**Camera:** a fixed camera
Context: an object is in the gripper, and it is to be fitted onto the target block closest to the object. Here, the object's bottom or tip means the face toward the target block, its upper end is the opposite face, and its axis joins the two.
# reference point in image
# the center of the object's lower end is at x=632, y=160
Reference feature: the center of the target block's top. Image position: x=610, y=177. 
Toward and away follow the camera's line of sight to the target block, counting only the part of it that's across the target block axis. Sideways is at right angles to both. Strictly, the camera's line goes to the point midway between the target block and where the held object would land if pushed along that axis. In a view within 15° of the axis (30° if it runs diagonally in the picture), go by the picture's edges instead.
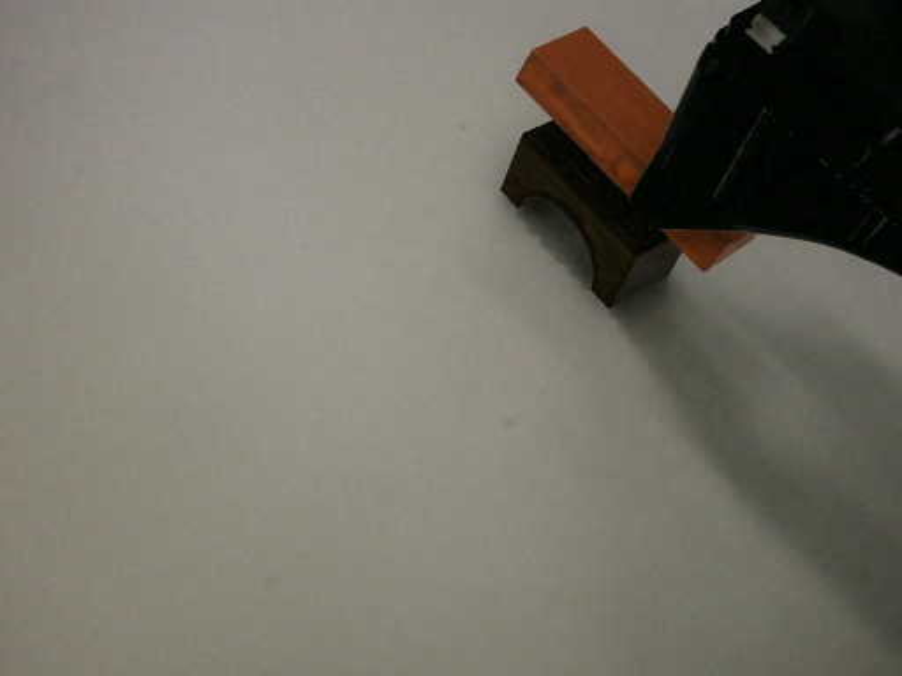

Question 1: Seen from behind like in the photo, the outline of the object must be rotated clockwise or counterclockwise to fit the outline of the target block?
clockwise
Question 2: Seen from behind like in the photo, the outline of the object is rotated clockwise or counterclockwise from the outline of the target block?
counterclockwise
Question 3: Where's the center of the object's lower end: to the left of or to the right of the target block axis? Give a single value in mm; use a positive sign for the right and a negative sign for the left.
+4.1
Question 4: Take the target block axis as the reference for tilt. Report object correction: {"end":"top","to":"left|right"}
{"end":"top","to":"left"}
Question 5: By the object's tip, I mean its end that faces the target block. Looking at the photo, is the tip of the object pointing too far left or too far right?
It's pointing too far left.
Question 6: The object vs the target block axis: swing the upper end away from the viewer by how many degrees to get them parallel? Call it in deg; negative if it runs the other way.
-5
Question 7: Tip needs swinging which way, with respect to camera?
Away from the camera.
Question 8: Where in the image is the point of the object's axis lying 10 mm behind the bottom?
x=646, y=140
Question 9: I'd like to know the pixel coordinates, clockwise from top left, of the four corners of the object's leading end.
x=513, y=80, x=567, y=56, x=751, y=241, x=702, y=274
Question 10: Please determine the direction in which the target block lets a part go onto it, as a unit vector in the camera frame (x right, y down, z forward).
[-0.23, 0.57, 0.79]
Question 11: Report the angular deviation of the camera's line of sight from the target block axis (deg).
46°
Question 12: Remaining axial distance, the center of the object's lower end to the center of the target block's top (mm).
12.1 mm
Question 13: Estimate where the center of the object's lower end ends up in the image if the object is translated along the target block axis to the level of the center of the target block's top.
x=620, y=185
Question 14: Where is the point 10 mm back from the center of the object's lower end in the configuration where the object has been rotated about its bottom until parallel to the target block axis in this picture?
x=642, y=139
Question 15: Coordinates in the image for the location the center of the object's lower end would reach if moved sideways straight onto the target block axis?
x=621, y=153
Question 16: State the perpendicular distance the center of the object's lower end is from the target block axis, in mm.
4.2 mm
